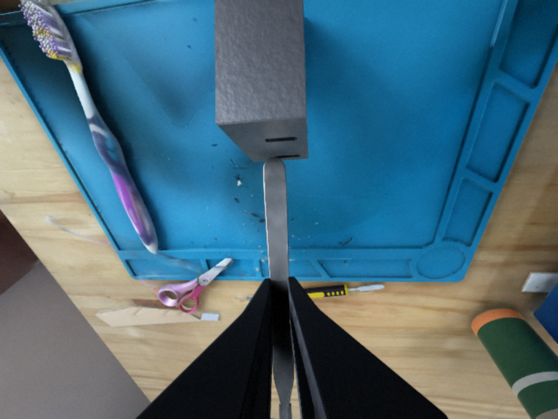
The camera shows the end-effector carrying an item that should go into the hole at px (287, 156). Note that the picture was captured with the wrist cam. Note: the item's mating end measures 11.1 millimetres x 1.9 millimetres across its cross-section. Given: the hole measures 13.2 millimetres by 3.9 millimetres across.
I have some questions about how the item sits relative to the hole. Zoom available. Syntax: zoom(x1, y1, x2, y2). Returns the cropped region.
zoom(200, 120, 330, 250)
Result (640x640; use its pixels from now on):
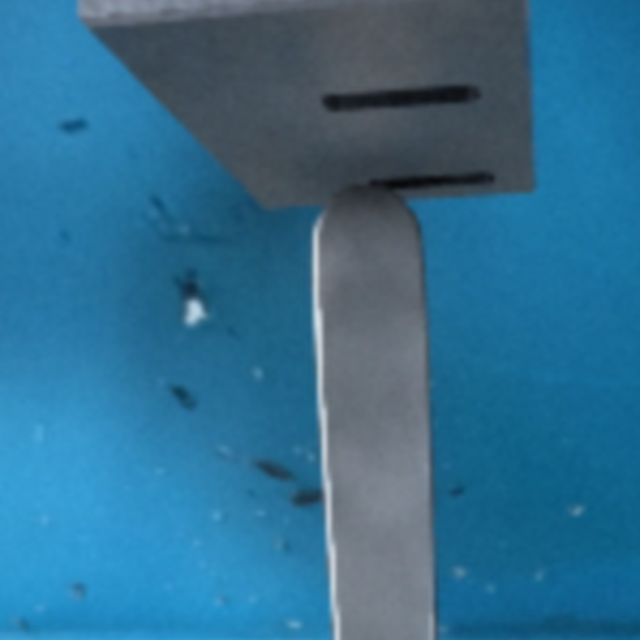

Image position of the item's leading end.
x=364, y=186

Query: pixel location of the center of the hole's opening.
x=431, y=181

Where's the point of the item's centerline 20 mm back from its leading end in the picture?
x=374, y=385

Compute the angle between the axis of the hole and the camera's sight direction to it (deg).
74.1°

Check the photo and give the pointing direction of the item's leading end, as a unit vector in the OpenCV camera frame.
[-0.05, -0.99, 0.12]

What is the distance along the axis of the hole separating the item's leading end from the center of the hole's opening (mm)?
2.2 mm

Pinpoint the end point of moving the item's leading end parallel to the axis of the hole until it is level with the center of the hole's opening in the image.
x=364, y=163

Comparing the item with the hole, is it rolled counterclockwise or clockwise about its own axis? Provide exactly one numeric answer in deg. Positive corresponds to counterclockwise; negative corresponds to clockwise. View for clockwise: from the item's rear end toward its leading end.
-8.6

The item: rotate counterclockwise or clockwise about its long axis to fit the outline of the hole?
counterclockwise

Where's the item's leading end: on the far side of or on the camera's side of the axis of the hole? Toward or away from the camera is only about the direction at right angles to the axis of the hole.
camera's side

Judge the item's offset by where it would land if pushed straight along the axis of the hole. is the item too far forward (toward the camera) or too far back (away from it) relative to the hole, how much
too far forward, 6.9 mm

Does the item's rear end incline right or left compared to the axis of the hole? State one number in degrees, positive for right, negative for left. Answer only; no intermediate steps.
1.4
